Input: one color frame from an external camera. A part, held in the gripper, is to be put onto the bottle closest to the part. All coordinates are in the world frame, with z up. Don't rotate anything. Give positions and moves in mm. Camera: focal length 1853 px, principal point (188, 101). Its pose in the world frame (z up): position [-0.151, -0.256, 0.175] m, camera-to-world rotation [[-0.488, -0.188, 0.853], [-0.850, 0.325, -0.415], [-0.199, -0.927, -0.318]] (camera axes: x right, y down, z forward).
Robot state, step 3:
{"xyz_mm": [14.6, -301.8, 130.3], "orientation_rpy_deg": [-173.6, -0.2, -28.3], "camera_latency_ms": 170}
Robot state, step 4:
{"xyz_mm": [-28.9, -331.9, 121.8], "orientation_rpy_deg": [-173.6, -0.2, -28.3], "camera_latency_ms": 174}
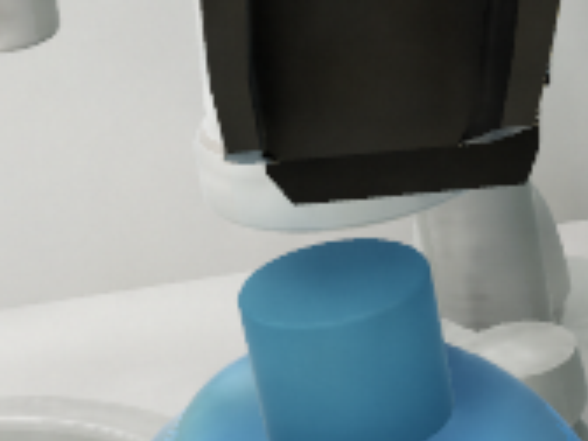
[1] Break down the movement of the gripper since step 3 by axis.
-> [-43.5, -30.1, -8.5]
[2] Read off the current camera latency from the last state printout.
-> 174 ms
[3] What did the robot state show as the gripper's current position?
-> [-28.9, -331.9, 121.8]
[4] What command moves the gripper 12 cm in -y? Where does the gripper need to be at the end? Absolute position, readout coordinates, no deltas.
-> [-28.9, -451.9, 121.8]
